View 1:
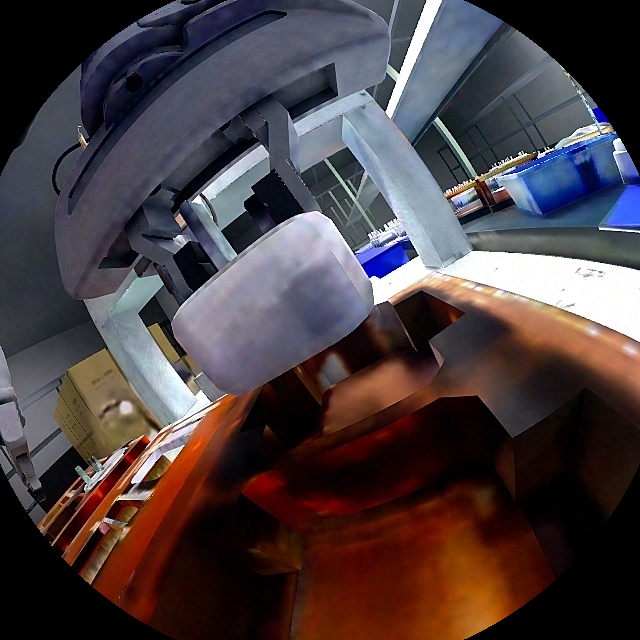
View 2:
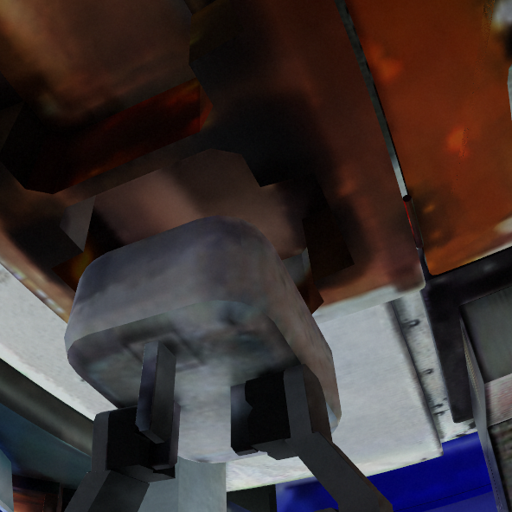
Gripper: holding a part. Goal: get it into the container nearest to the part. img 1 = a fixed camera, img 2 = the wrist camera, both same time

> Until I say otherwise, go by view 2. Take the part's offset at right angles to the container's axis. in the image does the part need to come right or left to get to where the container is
left
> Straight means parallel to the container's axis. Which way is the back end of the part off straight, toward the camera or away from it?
Toward the camera, by 4.6°.
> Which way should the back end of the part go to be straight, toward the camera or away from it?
Away from the camera, by 4.6°.
